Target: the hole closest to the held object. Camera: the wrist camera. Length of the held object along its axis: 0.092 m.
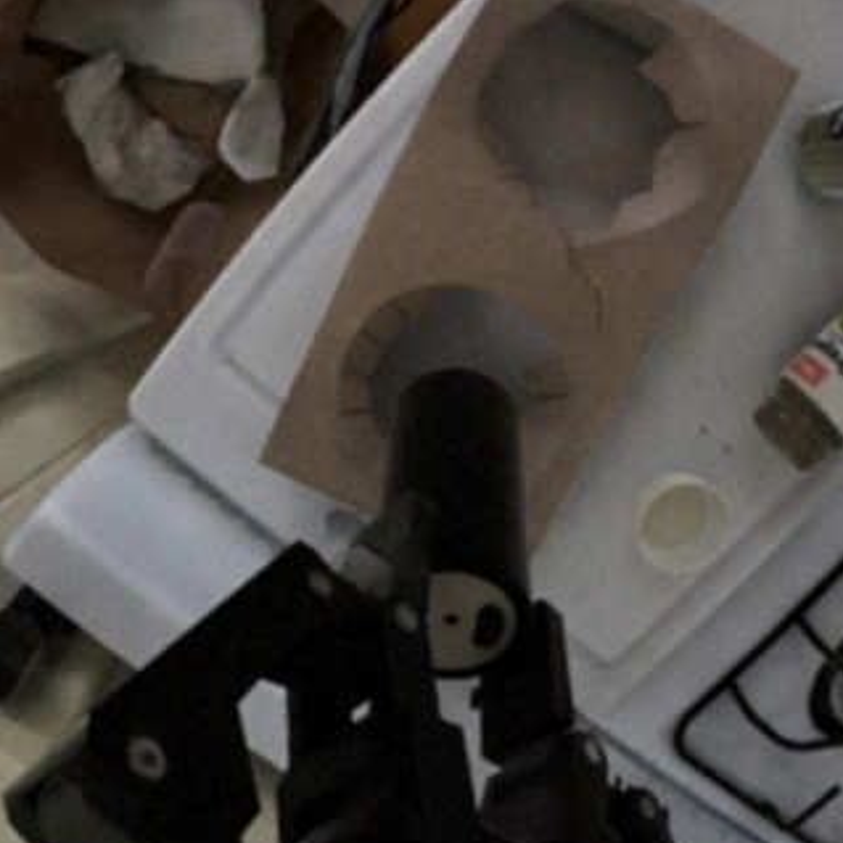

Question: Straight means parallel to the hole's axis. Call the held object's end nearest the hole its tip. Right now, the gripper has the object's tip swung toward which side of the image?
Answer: Right

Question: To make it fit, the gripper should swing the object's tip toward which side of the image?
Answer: Left

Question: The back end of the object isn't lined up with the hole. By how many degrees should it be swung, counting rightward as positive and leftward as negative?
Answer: +1.7°

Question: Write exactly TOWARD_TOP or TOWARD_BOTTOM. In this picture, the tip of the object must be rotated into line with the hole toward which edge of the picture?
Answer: TOWARD_BOTTOM
